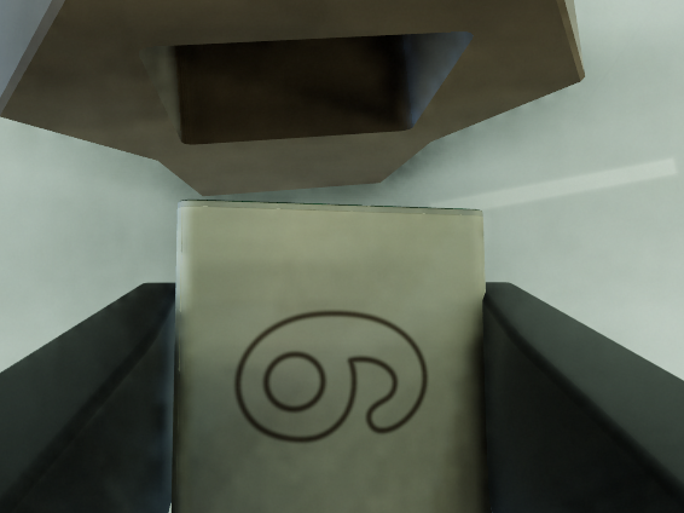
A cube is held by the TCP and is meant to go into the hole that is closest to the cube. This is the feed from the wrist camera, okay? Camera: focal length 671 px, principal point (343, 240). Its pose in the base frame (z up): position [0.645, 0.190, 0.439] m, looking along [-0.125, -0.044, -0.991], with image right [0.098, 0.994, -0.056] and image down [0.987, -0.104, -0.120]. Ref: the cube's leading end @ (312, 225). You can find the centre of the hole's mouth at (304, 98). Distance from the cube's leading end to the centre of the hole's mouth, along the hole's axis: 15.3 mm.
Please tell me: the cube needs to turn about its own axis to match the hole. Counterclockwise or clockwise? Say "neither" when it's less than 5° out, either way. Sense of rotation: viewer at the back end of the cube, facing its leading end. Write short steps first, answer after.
Across its leading end, its midline runs from (179, 222) to (434, 229)
Matched to the hole, that would run from (180, 224) to (439, 227)
So it's rolled about 7° clockwise
Final answer: Counterclockwise
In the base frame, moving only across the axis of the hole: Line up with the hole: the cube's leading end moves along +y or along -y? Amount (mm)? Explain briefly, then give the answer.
Move right ≈ 0.4 mm, along [0.00, 1.00, -0.09]
Move farther from the camera ≈ 0.1 mm, along [0.00, -0.09, -1.00]
y: 0.4 × 1.0 + 0.1 × -0.09 = 0.4 mm
Final answer: 0.4 mm +y
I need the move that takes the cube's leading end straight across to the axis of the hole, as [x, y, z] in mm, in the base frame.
[0.0, 0.4, -0.1]
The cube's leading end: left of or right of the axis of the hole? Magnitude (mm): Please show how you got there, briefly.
Leading end at (312, 225), hole at (304, 98)
Gap along the axis ≈ 15.3 mm
Pushed straight in, it lands at (300, 98)
Its miss has a component of 3.4 px left
Scale that way ≈ 8.48 px/mm
Offset = 3.4 / 8.48 = 0.4 mm
Final answer: 0.4 mm left
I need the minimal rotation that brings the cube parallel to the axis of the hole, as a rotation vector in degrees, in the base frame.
[0, 0, 5]
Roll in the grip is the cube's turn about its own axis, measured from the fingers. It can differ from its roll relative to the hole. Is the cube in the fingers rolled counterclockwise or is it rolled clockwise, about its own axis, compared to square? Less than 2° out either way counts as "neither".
Clockwise
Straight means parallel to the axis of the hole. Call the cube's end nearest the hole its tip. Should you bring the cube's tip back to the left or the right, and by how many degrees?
The left, 5°
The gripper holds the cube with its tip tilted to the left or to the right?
The tip is tilted to the right.
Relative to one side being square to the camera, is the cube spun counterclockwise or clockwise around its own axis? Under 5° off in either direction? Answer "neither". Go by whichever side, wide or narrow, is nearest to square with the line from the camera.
Clockwise
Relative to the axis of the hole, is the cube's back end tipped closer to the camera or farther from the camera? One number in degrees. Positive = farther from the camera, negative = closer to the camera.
1
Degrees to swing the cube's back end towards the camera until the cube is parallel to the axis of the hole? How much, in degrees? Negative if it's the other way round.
1
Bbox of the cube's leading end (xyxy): [177, 198, 488, 243]
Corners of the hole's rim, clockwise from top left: (135, 47), (478, 30), (410, 130), (183, 145)
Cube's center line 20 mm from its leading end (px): (312, 403)
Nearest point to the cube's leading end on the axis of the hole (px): (316, 225)
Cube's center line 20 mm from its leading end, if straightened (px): (329, 402)
